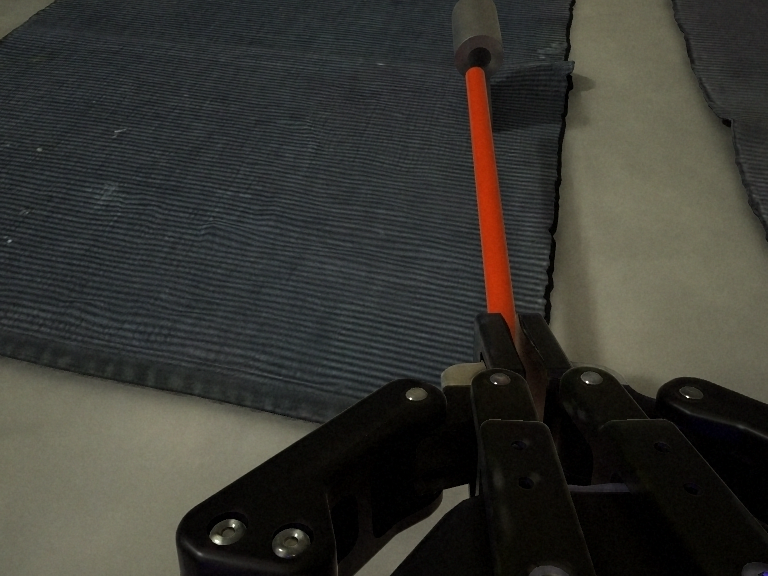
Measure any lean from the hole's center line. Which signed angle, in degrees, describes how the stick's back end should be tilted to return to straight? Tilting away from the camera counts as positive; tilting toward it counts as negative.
-4°
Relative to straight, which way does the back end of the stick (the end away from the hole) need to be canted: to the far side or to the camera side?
Camera side
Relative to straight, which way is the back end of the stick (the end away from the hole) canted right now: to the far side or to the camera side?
Far side
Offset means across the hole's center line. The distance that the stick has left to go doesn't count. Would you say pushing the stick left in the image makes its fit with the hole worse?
Yes
